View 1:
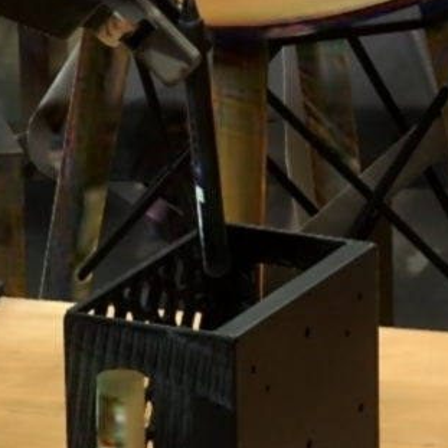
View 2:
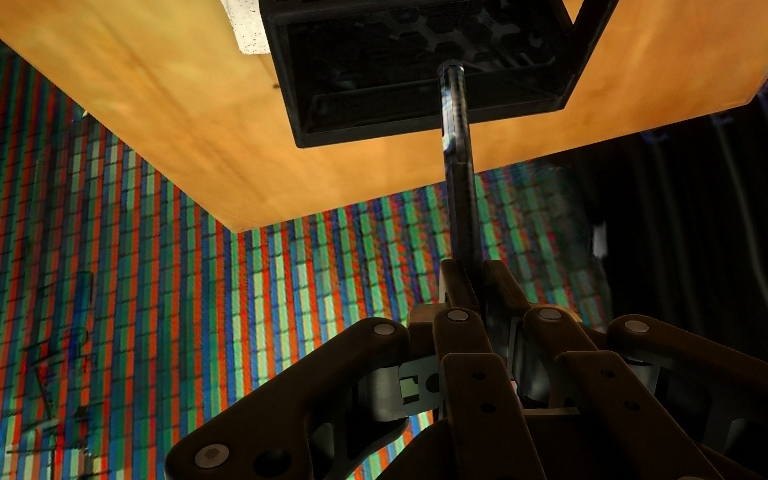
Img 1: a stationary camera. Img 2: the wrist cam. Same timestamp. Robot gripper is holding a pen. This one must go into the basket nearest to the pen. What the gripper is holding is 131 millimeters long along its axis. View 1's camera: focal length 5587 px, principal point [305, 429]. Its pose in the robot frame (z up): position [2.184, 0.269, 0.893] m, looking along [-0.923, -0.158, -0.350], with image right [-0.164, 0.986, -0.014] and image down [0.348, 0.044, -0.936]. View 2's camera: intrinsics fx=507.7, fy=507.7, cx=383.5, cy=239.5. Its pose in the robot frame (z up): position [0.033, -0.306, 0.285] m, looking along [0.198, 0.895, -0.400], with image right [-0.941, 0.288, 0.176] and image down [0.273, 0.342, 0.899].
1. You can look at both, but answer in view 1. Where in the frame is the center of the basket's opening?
[214, 276]

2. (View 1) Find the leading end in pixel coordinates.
[217, 271]

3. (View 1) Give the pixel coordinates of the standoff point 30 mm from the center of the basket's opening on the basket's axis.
[213, 207]

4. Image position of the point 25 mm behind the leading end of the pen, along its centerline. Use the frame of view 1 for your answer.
[211, 218]

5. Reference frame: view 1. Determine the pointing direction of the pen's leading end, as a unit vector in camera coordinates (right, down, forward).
[0.09, 0.87, 0.48]

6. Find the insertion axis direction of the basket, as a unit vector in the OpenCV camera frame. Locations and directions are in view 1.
[0.01, 0.94, 0.35]

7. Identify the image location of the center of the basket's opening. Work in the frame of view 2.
[441, 66]

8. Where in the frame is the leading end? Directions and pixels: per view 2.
[450, 66]

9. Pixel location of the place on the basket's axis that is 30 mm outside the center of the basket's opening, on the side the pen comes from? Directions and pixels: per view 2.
[459, 125]

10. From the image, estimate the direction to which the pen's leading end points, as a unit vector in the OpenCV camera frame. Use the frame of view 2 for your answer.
[-0.02, -0.91, 0.41]

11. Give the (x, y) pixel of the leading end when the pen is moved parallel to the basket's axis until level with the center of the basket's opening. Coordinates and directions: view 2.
[449, 64]

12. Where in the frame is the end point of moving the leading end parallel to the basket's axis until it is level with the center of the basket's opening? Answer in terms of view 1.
[217, 274]

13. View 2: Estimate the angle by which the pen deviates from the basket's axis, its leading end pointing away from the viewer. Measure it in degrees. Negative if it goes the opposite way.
3

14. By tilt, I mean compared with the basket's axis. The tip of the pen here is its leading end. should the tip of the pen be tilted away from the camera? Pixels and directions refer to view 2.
no

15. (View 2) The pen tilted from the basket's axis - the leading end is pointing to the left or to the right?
Right

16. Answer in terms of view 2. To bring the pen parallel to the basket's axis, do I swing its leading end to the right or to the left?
Left

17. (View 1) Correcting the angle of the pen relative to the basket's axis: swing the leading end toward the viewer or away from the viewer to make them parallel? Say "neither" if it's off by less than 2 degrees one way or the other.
Toward

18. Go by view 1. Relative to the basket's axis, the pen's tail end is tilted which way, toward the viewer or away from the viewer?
Toward
